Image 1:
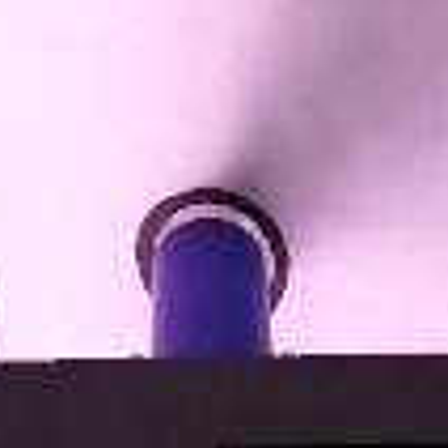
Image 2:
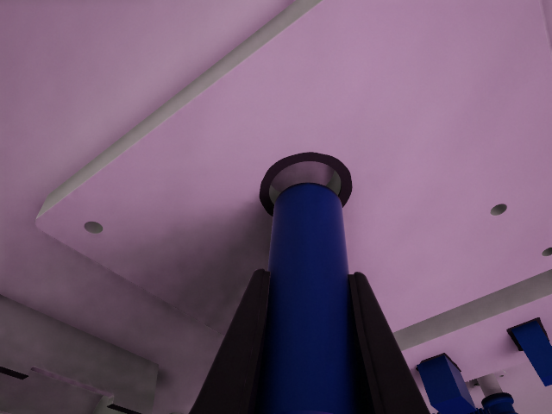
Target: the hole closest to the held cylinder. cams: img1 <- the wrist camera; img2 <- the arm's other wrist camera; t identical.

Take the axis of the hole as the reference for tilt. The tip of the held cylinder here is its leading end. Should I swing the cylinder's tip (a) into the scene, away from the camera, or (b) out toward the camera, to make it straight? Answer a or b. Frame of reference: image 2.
b

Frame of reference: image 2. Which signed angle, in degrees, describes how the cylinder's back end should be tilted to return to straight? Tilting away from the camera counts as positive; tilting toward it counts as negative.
+5°

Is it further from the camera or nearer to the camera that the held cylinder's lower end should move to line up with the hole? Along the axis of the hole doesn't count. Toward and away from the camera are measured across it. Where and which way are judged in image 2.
nearer

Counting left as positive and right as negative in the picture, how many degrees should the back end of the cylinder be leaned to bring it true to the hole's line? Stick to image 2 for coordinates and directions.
-8°

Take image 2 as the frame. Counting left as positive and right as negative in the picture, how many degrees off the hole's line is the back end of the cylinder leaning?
8°
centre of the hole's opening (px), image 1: x=212, y=262
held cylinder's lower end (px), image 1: x=208, y=266
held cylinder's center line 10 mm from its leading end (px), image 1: x=210, y=318
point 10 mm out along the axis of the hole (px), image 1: x=203, y=308
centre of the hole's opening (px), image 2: x=305, y=190
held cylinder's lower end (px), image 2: x=307, y=208
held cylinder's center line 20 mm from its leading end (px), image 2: x=307, y=275
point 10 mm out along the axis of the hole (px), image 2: x=311, y=220
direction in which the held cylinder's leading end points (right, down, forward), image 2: [0.06, -0.64, 0.77]
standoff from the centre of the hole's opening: 0.4 cm
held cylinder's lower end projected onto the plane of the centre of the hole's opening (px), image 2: x=305, y=197
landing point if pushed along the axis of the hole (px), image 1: x=212, y=249

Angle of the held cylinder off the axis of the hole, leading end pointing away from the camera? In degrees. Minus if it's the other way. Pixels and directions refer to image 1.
-1
